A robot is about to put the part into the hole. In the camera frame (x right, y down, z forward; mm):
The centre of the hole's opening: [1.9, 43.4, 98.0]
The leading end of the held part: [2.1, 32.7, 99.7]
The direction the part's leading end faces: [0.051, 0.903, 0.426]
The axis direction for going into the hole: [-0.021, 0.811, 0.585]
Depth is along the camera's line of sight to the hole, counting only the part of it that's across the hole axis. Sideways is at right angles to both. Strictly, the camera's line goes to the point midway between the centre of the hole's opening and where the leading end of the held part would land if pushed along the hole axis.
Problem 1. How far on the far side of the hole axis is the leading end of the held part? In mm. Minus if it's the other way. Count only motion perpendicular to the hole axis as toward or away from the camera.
+8

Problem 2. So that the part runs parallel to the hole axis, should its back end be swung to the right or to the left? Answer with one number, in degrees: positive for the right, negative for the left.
+4.8

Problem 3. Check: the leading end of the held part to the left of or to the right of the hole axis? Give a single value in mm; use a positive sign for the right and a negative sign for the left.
-1

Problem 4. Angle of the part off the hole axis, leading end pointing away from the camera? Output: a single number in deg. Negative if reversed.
-10.3
